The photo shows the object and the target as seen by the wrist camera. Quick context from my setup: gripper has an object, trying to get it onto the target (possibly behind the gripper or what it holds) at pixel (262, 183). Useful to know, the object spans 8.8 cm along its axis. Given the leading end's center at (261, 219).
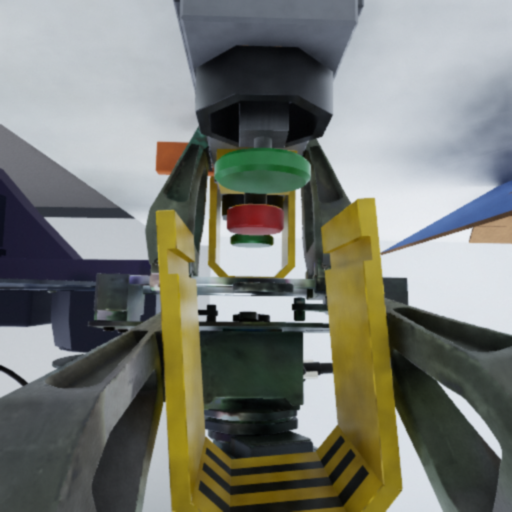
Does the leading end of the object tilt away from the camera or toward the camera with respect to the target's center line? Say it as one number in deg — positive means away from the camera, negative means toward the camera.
-0.8

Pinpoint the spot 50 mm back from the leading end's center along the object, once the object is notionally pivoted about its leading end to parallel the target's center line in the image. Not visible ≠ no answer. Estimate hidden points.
(259, 377)

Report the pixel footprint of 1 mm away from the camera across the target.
0.8

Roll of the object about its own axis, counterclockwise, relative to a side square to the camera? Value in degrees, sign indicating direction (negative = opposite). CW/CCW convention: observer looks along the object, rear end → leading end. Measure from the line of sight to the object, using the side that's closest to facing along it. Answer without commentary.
-4.0

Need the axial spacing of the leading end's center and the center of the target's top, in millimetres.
13.0 mm

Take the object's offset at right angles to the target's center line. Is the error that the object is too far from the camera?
No

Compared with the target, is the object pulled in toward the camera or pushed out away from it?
Pulled in

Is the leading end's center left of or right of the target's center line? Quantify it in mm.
Left, 0.1 mm

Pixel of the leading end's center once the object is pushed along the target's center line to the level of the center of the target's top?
(261, 180)

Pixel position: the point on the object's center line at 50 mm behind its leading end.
(272, 376)
